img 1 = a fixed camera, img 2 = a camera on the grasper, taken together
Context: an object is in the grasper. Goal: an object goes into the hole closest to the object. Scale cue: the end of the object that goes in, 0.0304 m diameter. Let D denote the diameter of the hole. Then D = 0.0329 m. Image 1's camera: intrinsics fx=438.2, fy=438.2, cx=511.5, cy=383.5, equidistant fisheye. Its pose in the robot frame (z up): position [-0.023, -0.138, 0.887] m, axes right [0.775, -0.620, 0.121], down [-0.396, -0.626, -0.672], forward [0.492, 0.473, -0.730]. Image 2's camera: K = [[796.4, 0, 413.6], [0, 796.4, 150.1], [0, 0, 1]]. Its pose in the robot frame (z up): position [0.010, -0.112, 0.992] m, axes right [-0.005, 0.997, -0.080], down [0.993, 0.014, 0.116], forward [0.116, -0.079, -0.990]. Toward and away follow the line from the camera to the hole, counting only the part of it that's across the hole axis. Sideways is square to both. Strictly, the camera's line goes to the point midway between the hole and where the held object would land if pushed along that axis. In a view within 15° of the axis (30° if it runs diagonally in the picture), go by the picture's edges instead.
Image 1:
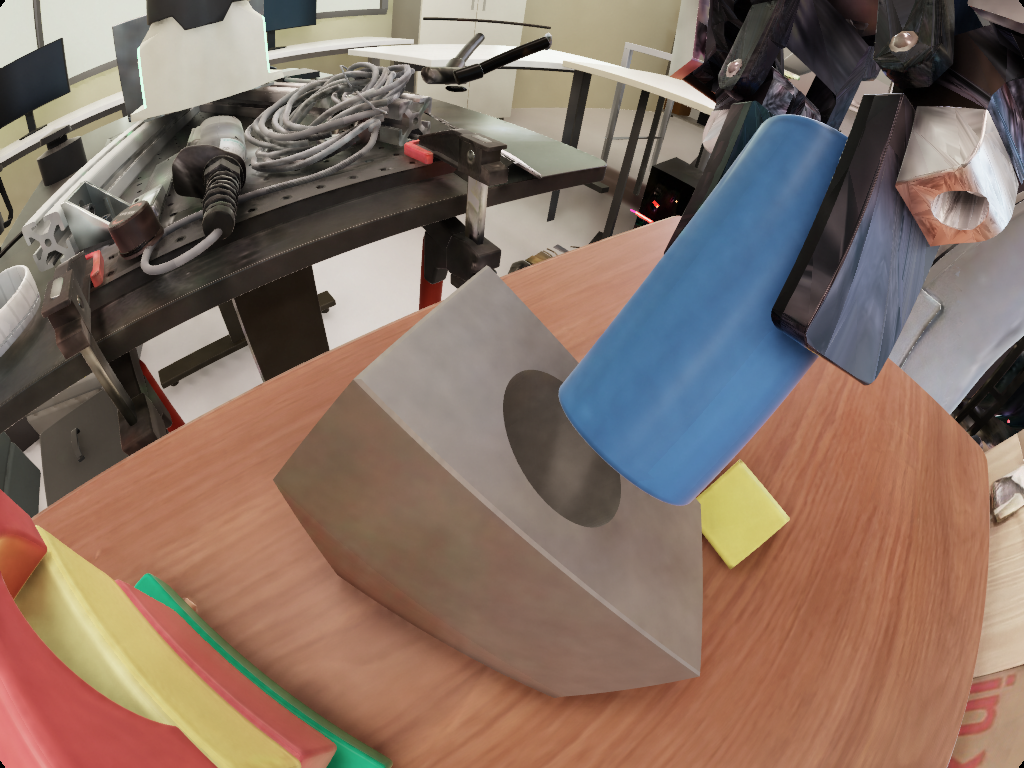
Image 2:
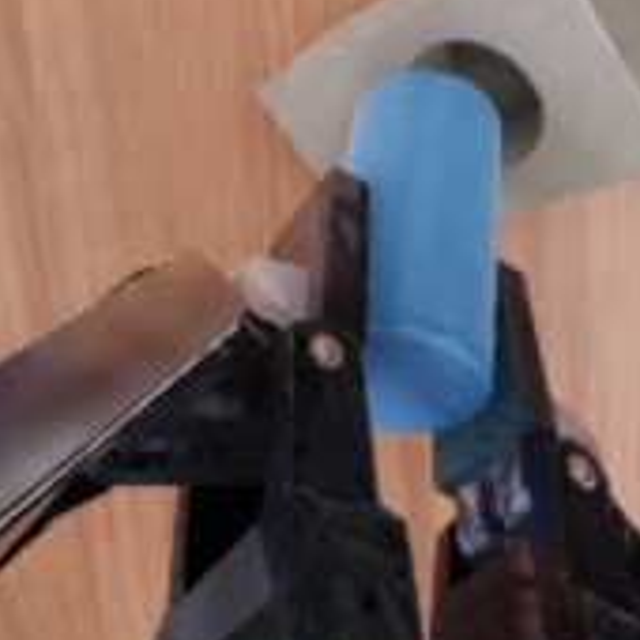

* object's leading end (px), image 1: (625,444)
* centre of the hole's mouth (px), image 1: (568,445)
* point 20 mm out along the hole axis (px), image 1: (656,392)
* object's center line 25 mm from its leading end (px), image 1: (719,331)
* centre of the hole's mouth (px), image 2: (470,108)
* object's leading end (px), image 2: (427,126)
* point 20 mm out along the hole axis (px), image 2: (431,159)
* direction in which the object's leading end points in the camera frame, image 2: [0.09, -0.67, 0.73]
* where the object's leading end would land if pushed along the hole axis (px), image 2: (448,100)
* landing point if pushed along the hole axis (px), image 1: (578,470)
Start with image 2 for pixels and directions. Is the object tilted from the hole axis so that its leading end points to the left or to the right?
left
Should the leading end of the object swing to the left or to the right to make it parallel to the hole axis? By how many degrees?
20° right
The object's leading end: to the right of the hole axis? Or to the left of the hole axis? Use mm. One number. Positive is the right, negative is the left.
-4.7
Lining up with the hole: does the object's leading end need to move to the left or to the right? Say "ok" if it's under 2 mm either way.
right
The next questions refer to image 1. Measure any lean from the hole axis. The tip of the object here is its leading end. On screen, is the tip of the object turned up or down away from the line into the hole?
down
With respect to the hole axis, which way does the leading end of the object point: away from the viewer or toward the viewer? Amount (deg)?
9° toward
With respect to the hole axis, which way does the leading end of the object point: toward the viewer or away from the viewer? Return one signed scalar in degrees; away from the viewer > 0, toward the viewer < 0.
-9
